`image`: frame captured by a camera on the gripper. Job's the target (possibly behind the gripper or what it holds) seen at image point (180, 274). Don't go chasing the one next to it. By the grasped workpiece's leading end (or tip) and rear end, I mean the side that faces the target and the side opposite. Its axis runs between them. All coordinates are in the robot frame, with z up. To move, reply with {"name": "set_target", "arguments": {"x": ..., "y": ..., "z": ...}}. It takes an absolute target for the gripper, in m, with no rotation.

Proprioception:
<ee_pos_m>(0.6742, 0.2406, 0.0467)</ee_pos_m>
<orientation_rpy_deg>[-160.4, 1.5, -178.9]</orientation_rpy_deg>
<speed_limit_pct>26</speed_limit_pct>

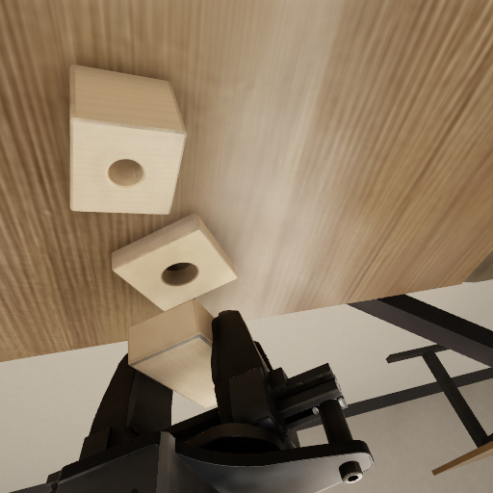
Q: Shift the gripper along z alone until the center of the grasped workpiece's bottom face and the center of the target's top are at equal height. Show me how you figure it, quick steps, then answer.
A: Now at (0.6742, 0.2406, 0.0467)
Move by (0.0000, 0.0000, -0.0340)
x: 0.6742 + 0.0000 = 0.6742
y: 0.2406 + 0.0000 = 0.2406
z: 0.0467 - 0.0340 = 0.0127
=> {"name": "set_target", "arguments": {"x": 0.6742, "y": 0.2406, "z": 0.0127}}
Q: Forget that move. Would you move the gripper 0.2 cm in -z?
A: {"name": "set_target", "arguments": {"x": 0.6742, "y": 0.2406, "z": 0.0447}}
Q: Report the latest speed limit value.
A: 26%
